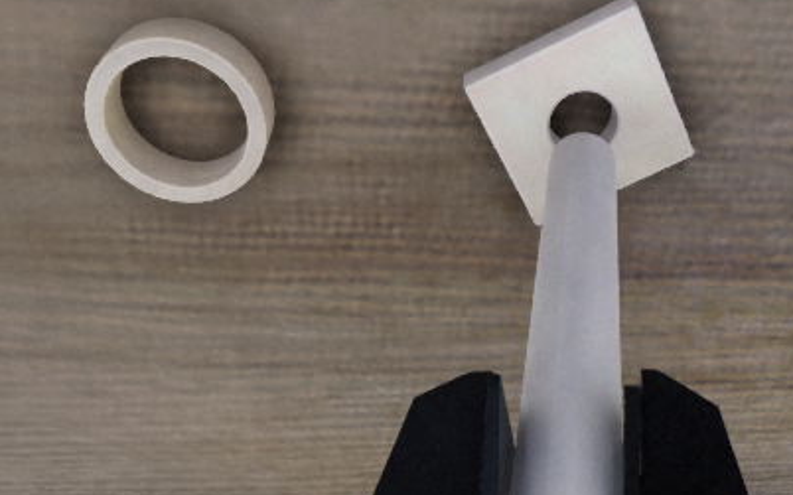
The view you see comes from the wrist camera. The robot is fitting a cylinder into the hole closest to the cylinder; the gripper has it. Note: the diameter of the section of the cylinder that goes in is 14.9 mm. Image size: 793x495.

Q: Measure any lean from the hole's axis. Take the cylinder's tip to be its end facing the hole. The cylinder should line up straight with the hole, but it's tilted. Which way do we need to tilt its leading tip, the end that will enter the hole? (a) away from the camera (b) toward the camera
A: b

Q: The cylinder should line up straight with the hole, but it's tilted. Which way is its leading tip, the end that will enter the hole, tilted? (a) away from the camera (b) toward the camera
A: a

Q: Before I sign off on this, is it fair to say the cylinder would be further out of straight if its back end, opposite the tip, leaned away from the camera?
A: No

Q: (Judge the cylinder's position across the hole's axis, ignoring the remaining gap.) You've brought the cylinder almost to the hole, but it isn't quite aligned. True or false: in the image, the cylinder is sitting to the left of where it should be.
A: True

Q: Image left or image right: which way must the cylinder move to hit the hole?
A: Image right

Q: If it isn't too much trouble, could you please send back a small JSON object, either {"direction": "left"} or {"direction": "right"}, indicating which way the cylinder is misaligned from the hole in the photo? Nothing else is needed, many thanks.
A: {"direction": "left"}

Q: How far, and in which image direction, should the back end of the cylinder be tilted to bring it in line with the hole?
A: 9° to the right

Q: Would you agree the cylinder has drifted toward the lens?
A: Yes
